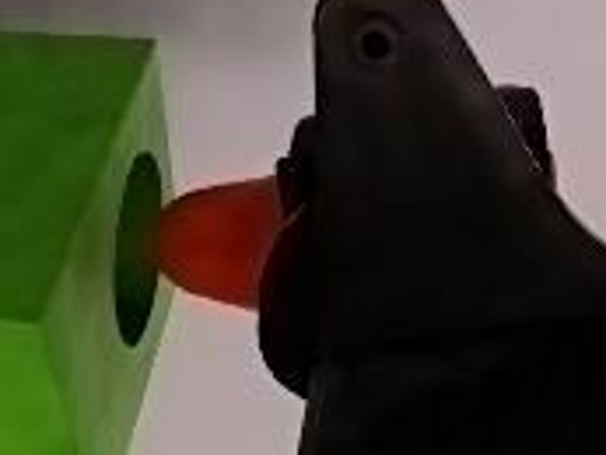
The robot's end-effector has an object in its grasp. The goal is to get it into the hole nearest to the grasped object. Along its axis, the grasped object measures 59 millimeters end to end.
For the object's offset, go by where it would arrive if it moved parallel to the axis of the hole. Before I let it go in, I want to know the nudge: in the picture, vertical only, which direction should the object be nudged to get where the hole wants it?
Down

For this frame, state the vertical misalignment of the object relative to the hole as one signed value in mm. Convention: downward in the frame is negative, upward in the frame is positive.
+1.9 mm

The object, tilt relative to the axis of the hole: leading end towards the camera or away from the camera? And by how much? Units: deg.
towards, 1°

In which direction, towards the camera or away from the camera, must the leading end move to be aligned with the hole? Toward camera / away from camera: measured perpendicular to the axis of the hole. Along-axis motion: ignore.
away
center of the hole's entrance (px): x=139, y=249
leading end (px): x=149, y=238
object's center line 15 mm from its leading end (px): x=248, y=245
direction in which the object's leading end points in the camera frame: [-0.99, -0.06, 0.12]
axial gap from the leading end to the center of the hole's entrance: 4.4 mm
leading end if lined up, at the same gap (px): x=166, y=251
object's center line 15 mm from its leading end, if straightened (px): x=248, y=246
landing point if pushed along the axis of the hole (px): x=120, y=235
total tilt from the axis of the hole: 2°
